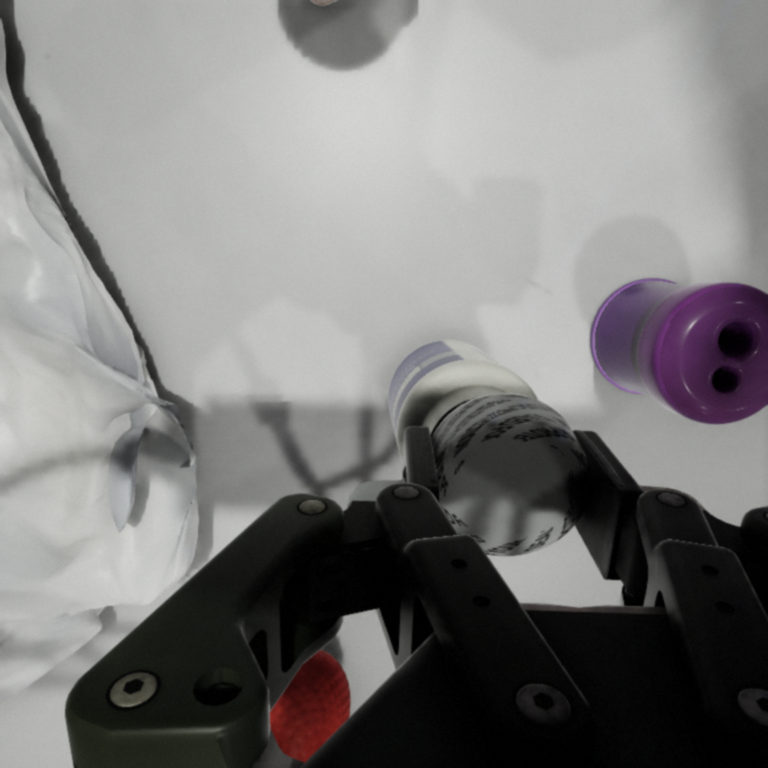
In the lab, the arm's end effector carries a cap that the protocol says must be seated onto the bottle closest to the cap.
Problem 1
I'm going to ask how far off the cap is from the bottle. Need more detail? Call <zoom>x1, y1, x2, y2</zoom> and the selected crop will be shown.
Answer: <zoom>370, 350, 590, 570</zoom>
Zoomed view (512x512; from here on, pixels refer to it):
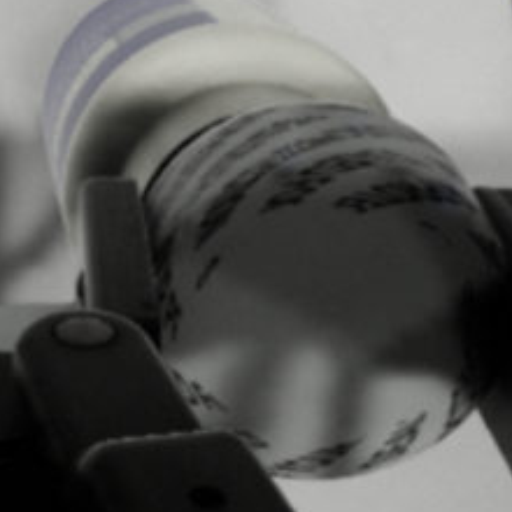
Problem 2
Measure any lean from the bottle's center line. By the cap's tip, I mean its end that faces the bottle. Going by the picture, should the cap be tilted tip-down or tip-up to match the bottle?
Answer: tip-down
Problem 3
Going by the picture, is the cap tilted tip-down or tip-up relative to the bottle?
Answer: tip-up
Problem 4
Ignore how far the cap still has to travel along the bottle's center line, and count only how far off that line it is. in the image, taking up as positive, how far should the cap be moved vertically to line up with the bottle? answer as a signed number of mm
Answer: -1 mm
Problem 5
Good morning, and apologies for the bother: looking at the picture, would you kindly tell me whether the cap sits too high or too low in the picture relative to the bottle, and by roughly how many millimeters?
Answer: Too high, by 1 mm
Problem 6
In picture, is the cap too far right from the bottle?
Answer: Yes
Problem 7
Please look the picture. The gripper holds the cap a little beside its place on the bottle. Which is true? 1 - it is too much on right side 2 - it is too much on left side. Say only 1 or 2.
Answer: 1
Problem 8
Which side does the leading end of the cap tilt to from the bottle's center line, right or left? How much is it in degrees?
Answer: 3° right
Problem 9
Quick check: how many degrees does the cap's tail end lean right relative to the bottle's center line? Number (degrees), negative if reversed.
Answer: -3
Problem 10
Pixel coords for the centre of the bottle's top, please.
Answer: (270, 246)
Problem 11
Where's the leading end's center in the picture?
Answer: (301, 251)
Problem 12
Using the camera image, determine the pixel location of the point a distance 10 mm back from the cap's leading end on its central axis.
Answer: (316, 298)
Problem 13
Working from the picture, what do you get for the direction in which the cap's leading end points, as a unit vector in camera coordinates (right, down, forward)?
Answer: [0.01, -0.40, 0.92]
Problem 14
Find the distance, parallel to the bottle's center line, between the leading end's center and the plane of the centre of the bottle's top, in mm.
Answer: 6 mm
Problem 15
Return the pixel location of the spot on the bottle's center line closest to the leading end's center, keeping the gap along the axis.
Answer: (281, 262)
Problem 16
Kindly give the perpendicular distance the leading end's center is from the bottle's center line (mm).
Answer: 3
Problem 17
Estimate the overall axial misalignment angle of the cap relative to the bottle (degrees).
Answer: 13
